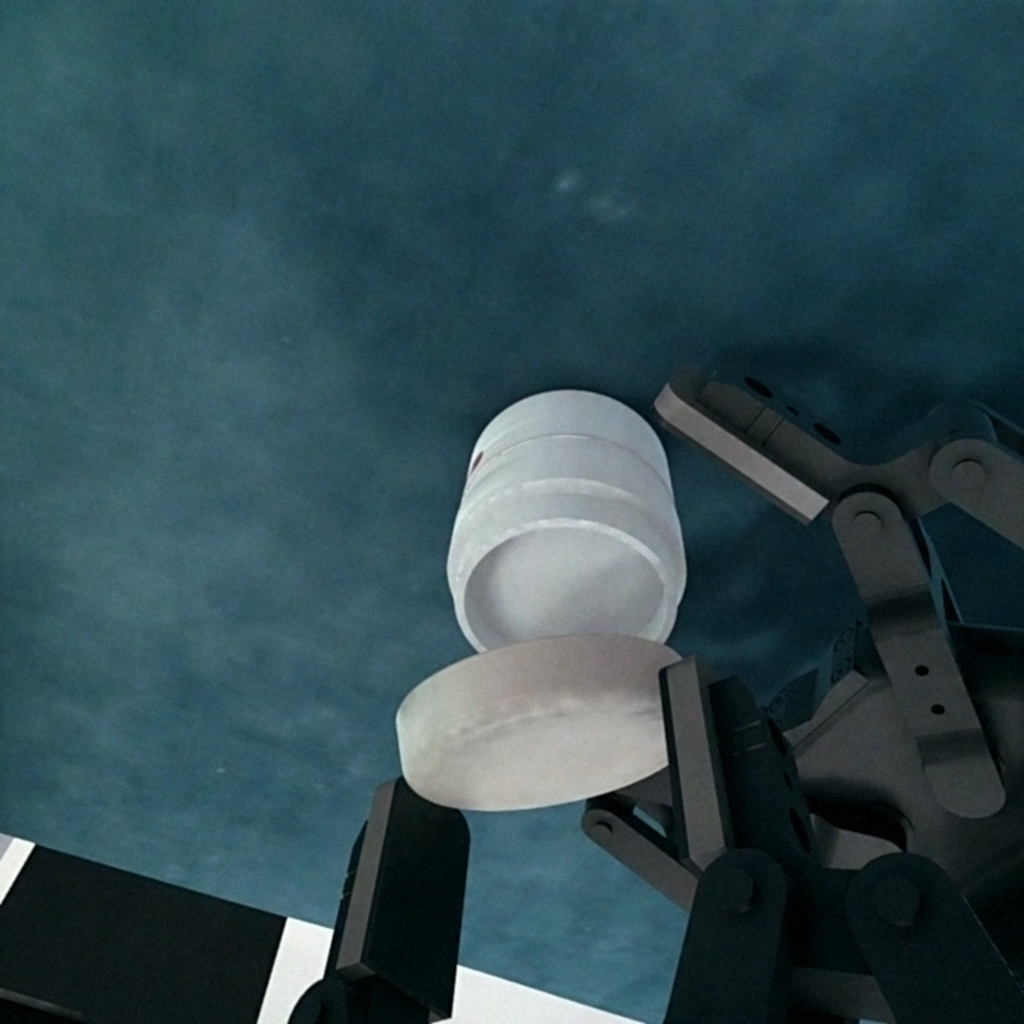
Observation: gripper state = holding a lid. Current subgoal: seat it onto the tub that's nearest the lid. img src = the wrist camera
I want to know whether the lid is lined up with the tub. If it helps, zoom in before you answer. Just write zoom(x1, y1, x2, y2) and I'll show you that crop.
zoom(330, 380, 860, 910)
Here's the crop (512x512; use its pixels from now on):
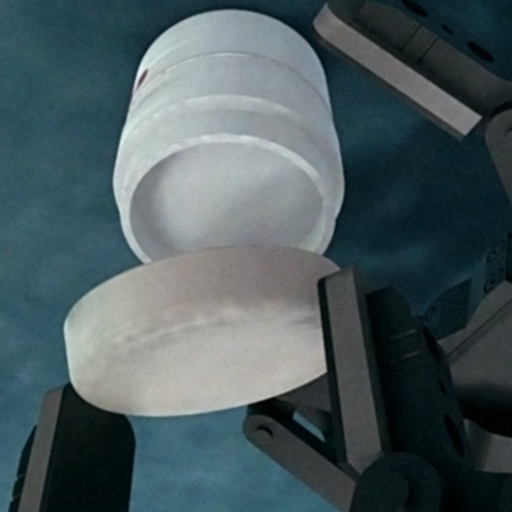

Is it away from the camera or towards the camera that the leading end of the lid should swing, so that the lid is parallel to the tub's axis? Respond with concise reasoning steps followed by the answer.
If it were straight, the lid would be seen about 48° from end-on
It's seen about 68° from end-on
Its back end leans 68 - 48 = 20° away from the camera, so its leading end points towards the camera
Answer: Away

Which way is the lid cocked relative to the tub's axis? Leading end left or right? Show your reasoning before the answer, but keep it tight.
Leading end at [205, 310]
10 mm back along its center line: [215, 360]
If it were straight, that would be at [203, 351]
The difference has a component of 11.8 px right
At about 5.33 px/mm, that's 11.8 / 5.33 = 2.2 mm
Its back end leans asin(2.2 / 10) = 13° that way, so its leading end points left
Answer: Left

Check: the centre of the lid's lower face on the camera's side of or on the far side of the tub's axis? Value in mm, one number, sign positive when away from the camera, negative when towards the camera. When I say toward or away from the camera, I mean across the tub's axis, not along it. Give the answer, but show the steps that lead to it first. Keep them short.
Leading end at [205, 310], tub at [226, 220]
Gap along the axis ≈ 16.1 mm
Pushed straight on, it lands at [208, 252]
Its miss has a component of 33.0 px away from the camera
Scale that way ≈ 3.53 px/mm
Offset = 33.0 / 3.53 = 9.3 mm
Answer: 9.3
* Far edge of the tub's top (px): [223, 295]
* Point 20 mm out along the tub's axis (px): [224, 293]
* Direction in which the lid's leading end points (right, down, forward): [-0.16, -0.81, 0.57]
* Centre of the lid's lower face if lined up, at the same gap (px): [225, 278]
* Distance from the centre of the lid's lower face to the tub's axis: 10.0 mm
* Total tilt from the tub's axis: 23 deg
